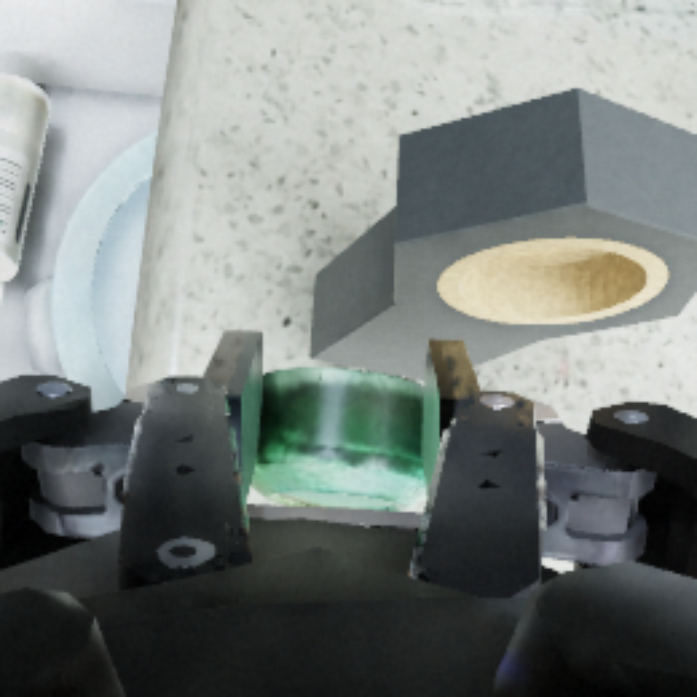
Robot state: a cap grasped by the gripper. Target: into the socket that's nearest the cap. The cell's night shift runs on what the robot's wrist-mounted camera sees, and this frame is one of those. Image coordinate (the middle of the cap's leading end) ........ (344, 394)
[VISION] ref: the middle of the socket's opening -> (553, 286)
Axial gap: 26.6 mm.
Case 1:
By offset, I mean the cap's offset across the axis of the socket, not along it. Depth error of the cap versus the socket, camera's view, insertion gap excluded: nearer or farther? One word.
nearer

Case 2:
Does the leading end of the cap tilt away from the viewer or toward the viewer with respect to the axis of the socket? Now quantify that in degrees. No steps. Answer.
0 degrees
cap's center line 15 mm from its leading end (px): (338, 465)
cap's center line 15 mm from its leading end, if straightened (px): (340, 465)
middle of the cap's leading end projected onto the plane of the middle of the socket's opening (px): (351, 274)
